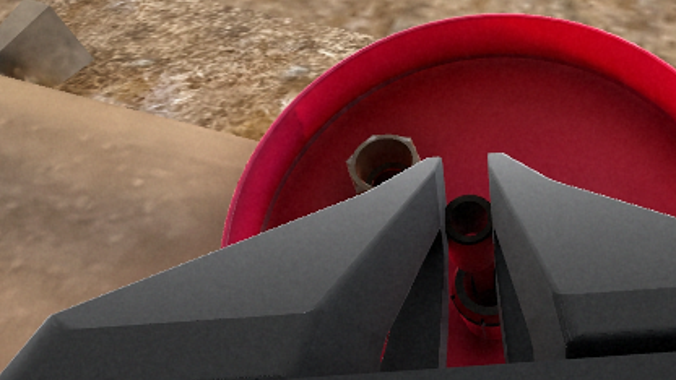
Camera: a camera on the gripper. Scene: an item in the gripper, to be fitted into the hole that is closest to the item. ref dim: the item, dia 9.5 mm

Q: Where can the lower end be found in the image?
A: (473, 249)

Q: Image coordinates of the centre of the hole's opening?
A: (489, 281)

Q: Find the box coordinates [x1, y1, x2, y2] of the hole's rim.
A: [463, 257, 514, 306]

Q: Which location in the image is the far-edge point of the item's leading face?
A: (470, 226)

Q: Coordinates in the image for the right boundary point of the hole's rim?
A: (514, 277)

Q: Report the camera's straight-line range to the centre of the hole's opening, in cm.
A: 13.0 cm

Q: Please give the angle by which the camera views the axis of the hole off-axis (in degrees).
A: 21

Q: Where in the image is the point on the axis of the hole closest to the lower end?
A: (487, 269)

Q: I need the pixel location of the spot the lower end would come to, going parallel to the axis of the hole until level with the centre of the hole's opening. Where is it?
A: (475, 261)

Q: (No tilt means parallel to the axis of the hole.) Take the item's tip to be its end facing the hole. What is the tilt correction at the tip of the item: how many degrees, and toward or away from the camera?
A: 3° toward the camera

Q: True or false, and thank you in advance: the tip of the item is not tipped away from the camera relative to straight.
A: False

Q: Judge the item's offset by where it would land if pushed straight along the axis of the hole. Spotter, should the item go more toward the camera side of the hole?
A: Yes

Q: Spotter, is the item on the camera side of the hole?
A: No

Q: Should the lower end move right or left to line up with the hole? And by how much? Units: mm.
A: 2 mm right
